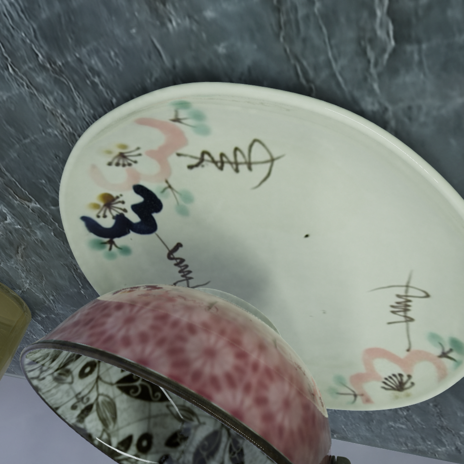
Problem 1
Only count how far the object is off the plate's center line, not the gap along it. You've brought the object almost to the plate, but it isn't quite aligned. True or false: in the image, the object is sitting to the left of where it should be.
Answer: True
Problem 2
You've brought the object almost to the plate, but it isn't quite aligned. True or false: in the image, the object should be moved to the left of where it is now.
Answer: False
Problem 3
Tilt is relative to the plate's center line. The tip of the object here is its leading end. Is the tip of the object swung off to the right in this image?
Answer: Yes.
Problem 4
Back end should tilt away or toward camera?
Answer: toward
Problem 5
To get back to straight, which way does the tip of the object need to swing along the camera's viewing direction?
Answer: Away from the camera
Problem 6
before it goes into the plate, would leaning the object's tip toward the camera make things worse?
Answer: yes
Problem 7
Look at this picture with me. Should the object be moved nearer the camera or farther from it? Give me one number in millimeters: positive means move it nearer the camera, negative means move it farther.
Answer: -8 mm
